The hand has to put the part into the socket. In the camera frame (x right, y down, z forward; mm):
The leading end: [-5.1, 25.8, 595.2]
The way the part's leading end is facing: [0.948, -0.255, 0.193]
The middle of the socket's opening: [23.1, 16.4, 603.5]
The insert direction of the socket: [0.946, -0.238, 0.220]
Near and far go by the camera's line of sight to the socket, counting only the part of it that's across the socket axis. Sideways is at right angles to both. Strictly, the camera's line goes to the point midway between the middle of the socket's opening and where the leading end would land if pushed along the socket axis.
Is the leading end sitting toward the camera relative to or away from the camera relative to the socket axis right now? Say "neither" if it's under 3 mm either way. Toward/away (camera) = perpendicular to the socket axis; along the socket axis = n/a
neither

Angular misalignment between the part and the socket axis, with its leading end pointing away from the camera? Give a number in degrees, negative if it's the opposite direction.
-2

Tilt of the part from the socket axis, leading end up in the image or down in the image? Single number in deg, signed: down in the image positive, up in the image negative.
-1

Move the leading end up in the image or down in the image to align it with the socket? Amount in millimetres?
2.3 mm up
